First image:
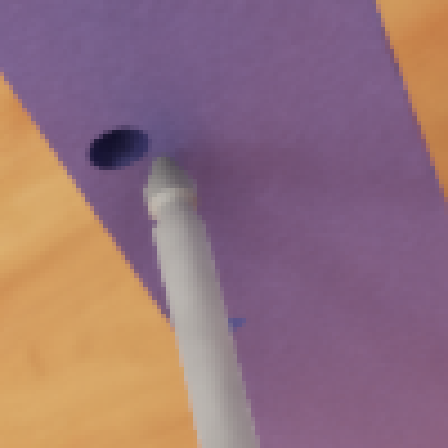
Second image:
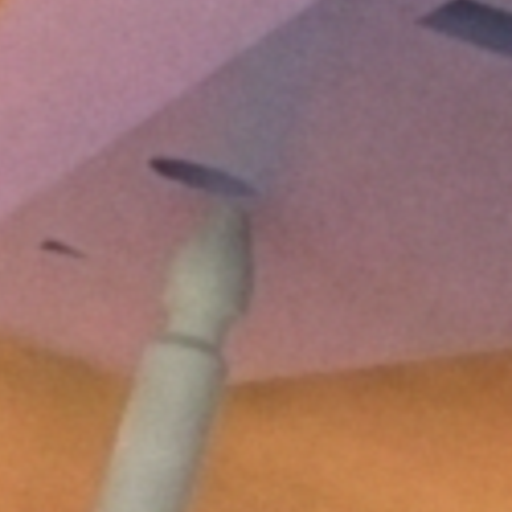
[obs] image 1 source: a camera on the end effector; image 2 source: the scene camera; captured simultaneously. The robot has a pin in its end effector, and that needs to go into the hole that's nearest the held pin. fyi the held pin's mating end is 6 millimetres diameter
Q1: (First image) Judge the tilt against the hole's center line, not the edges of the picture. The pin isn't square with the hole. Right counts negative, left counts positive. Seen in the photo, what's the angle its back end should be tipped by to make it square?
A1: -3°
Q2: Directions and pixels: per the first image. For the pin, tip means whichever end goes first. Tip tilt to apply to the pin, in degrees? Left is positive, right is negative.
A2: +3°
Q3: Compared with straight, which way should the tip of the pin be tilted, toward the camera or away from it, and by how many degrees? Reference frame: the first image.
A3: Toward the camera, 7°
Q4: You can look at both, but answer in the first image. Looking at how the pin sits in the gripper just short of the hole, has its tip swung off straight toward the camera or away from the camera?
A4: Its tip has swung 7° away from the camera.
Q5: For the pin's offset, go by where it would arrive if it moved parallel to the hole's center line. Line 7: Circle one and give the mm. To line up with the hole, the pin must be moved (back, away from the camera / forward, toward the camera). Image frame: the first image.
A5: Forward, toward the camera, 4.4 mm
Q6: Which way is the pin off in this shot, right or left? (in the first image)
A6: It's off to the right.
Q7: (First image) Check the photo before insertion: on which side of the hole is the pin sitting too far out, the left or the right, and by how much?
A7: The right, 4.7 mm
